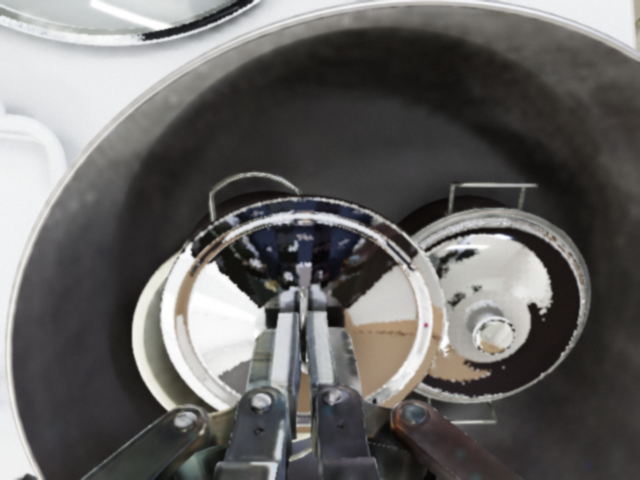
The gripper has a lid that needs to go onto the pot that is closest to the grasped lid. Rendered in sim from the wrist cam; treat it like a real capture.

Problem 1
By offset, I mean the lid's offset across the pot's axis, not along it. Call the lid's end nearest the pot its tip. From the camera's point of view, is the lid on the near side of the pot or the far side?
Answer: The near side.
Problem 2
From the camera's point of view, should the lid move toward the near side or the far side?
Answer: Toward the far side.
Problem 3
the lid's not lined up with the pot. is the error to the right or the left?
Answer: to the right
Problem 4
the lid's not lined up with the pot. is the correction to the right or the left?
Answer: to the left
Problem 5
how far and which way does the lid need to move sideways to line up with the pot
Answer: 15.8 mm left
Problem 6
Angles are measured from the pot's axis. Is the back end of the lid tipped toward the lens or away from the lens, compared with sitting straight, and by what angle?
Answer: Away from the lens, 4°
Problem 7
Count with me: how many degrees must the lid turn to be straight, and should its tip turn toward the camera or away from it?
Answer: 4 degrees, away from the camera.
